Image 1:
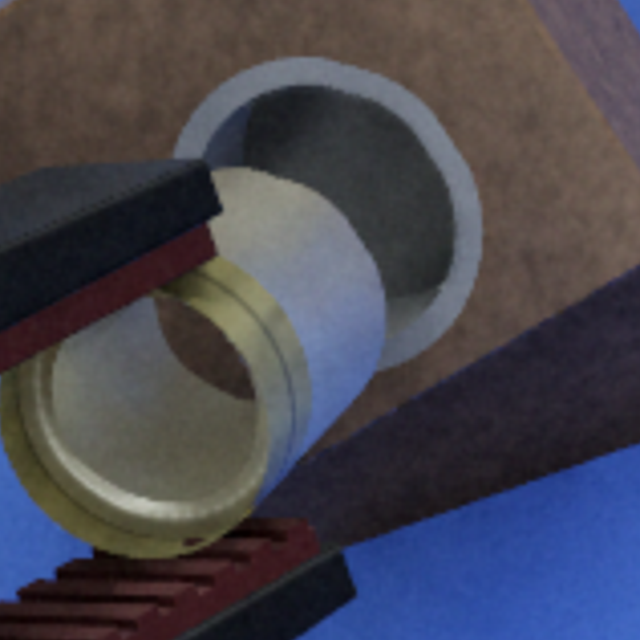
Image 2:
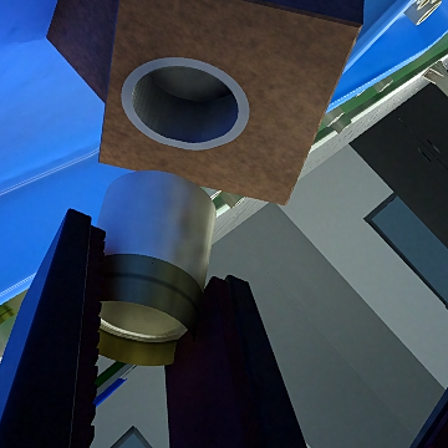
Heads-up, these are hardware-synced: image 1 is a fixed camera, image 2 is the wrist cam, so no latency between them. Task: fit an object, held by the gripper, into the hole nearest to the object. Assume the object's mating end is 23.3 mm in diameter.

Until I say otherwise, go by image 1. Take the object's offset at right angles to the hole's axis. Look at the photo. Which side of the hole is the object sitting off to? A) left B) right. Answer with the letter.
B

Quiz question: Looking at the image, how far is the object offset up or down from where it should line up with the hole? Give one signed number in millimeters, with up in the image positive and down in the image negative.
+1.6 mm

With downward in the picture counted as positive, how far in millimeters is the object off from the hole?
-1.6 mm
